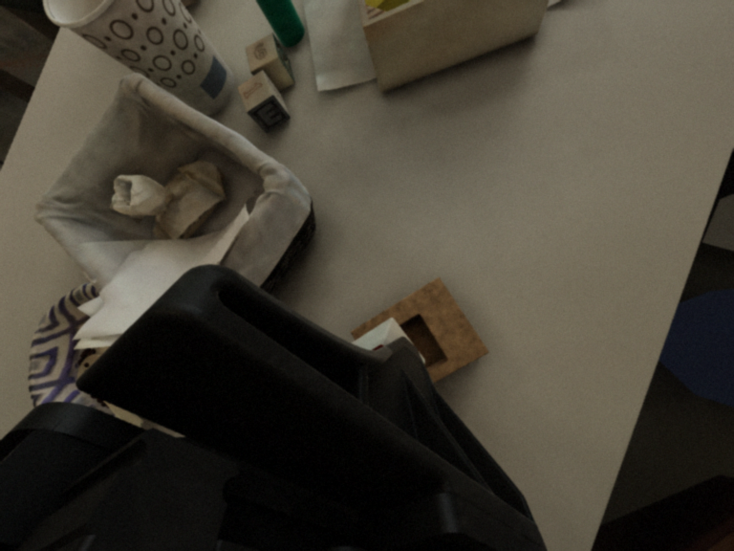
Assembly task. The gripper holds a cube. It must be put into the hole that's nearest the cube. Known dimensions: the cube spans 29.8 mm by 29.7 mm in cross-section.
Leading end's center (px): (387, 351)
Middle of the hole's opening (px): (410, 349)
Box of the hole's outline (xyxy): [375, 312, 448, 386]
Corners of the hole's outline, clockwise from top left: (375, 339), (419, 312), (448, 360), (402, 386)
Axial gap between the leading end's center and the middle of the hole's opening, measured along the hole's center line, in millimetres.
Can't tell exactly from nearly end-on: roughly 23 to 43 mm. A side view would help.
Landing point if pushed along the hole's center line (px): (397, 343)
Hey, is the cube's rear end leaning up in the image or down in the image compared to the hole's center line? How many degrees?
Unclear from this view: probably between 7.0 degrees down and 38.0 degrees down. I'd look again from closer, or from another side.
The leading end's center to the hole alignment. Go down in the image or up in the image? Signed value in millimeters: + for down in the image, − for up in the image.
3.3
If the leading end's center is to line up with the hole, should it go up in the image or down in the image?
Down
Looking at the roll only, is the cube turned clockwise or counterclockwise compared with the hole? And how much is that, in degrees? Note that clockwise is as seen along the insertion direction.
Counterclockwise, 2.1 degrees
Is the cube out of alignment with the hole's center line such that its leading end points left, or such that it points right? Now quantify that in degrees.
Unclear from this view: somewhere between 15.0 degrees left and 16.0 degrees right. I'd look again from closer, or from another side.
